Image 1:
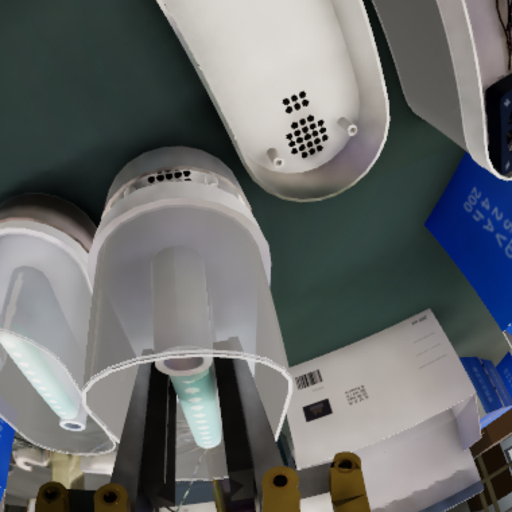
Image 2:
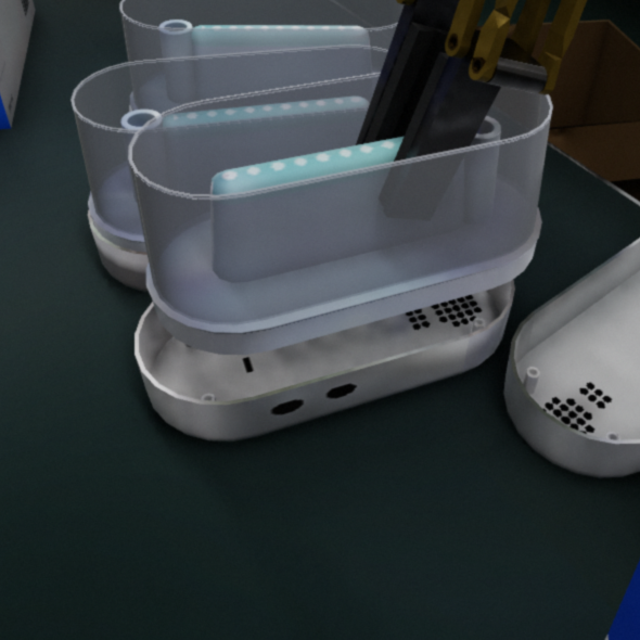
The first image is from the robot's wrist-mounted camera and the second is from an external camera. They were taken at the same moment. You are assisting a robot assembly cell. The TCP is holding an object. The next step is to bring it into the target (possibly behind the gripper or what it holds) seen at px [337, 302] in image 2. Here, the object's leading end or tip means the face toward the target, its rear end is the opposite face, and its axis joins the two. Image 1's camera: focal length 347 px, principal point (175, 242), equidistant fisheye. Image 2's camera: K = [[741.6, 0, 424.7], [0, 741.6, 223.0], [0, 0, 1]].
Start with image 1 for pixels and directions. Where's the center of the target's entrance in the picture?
(190, 297)
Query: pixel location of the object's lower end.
(191, 317)
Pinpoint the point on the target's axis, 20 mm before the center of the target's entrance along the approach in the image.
(193, 322)
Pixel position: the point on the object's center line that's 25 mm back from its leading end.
(195, 356)
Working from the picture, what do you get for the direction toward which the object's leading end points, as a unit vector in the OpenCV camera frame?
[-0.04, -0.65, 0.76]
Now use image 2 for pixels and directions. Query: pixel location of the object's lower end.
(356, 260)
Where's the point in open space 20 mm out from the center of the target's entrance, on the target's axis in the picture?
(337, 271)
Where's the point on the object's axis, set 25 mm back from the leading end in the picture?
(356, 218)
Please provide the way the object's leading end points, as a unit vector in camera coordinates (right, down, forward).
[-0.06, 0.78, 0.63]
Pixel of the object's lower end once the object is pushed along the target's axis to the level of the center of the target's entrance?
(355, 297)
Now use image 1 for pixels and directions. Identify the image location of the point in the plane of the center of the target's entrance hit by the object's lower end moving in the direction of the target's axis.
(188, 287)
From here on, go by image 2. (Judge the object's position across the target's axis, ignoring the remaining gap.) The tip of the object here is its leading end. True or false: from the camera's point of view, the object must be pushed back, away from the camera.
False
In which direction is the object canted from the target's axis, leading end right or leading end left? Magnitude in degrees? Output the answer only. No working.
1° right
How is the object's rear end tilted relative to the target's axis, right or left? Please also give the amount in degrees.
1° left
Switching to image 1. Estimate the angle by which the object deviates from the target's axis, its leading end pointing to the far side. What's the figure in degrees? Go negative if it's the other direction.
-1
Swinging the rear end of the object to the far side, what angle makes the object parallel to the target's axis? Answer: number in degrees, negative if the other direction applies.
-1
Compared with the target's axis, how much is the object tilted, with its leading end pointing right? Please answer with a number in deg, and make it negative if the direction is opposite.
+1
